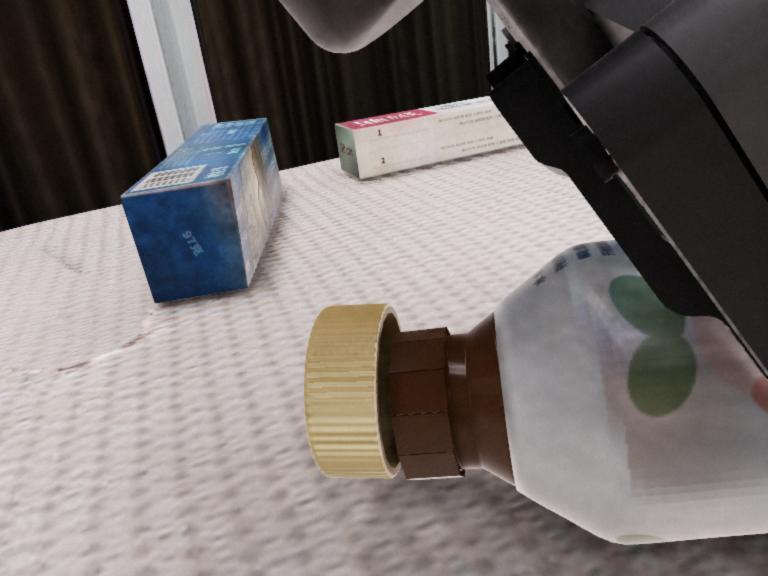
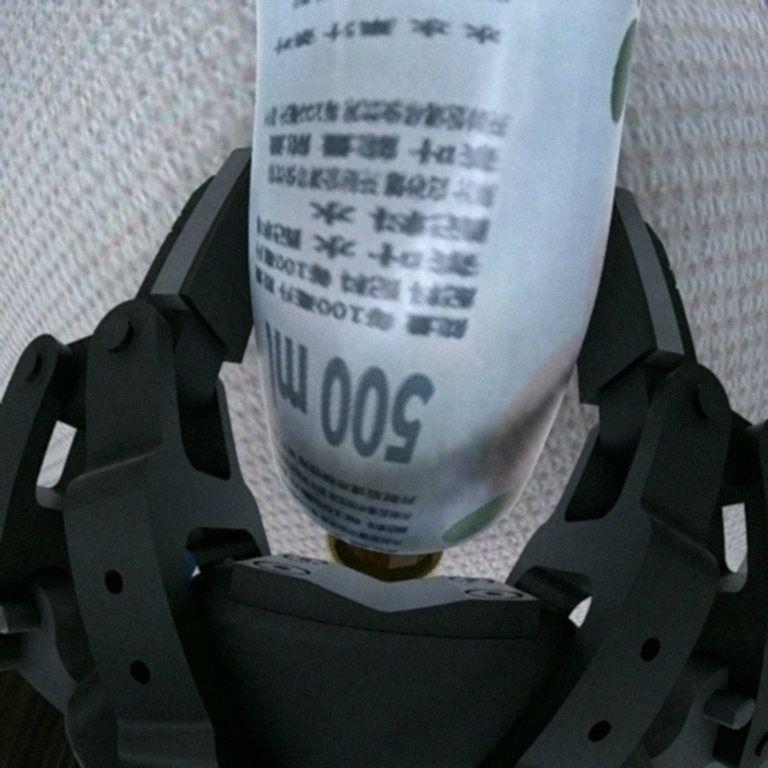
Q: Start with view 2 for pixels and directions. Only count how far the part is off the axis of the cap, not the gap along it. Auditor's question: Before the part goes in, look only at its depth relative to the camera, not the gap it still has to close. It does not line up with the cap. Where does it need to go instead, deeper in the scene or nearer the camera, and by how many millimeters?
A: Nearer the camera, 3.8 mm
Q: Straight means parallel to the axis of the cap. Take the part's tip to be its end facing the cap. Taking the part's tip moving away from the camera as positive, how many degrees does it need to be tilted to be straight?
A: -4°
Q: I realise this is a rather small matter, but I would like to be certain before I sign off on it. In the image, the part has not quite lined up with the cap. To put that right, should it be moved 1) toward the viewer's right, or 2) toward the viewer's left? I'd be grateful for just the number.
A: 2
